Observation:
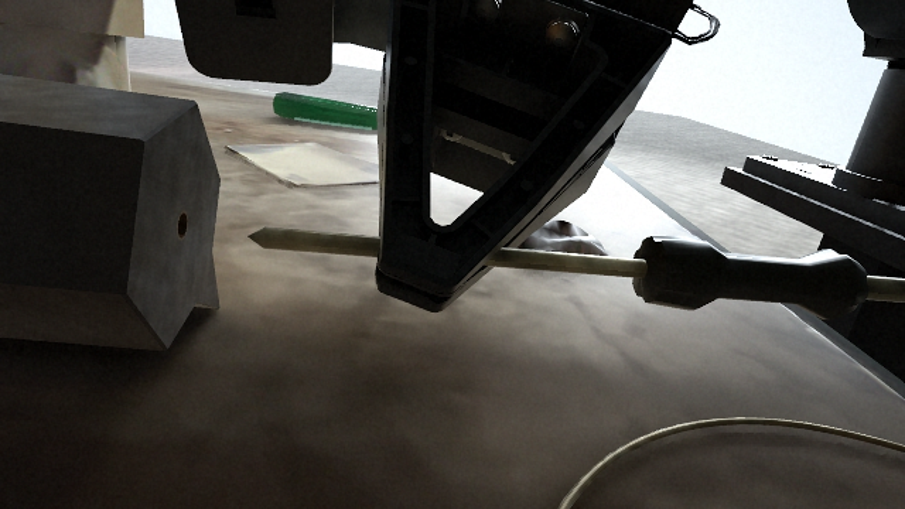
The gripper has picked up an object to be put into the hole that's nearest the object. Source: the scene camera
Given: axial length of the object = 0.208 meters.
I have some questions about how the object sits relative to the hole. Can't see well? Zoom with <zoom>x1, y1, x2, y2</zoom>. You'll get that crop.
<zoom>80, 90, 370, 380</zoom>
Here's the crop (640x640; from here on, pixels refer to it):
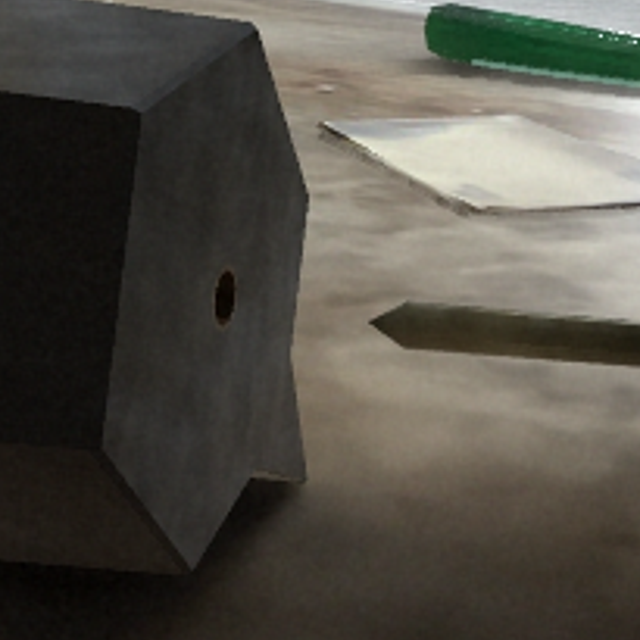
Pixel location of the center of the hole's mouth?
[225, 298]
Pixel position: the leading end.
[367, 321]
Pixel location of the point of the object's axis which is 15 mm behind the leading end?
[554, 337]
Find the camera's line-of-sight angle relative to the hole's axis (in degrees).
71°
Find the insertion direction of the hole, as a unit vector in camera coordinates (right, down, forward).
[-0.99, -0.11, -0.12]
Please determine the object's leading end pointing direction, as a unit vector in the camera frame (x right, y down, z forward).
[-0.98, -0.08, -0.20]
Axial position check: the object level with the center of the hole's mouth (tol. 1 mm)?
No
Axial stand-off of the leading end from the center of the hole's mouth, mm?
12.6 mm
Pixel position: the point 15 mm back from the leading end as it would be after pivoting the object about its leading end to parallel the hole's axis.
[553, 342]
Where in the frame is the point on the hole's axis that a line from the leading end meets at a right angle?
[379, 315]
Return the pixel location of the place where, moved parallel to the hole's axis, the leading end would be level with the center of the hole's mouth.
[207, 304]
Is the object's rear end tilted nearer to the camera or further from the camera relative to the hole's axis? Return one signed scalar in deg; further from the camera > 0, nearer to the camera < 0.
5
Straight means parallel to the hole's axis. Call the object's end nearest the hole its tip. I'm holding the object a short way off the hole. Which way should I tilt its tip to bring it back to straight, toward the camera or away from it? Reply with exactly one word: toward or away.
away
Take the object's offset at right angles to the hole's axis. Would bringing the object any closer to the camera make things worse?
Yes
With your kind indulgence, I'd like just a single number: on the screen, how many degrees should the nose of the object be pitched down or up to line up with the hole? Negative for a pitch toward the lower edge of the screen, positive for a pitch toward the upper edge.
+2°
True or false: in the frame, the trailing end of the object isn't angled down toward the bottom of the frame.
True
